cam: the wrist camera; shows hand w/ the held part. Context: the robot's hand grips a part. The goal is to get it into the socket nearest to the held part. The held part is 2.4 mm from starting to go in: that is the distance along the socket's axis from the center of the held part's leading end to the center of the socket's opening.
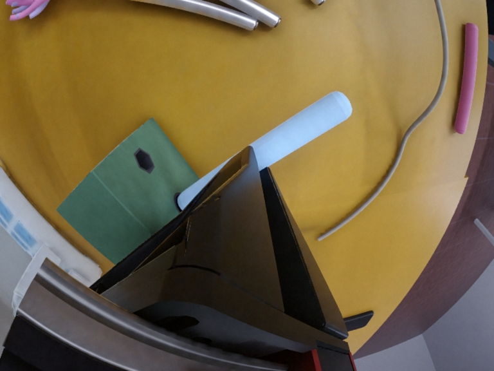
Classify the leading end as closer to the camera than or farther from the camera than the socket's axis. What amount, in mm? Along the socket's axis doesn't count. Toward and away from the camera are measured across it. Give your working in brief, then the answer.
Leading end at (184, 204), socket at (183, 205)
Gap along the axis ≈ 2.4 mm
Pushed straight in, it lands at (181, 206)
Its miss has a component of 1.7 px closer to the camera
Scale that way ≈ 0.86 px/mm
Offset = 1.7 / 0.86 = 2.0 mm
Answer: 2.0 mm closer

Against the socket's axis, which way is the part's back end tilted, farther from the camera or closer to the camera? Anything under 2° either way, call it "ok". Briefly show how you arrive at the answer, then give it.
If it were straight, the part would be seen about 59° from end-on
It's seen about 50° from end-on
Its back end leans 59 - 50 = 9° closer to the camera, so its leading end points farther from the camera
Answer: Closer

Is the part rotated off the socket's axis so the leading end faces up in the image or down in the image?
Down
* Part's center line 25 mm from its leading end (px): (214, 184)
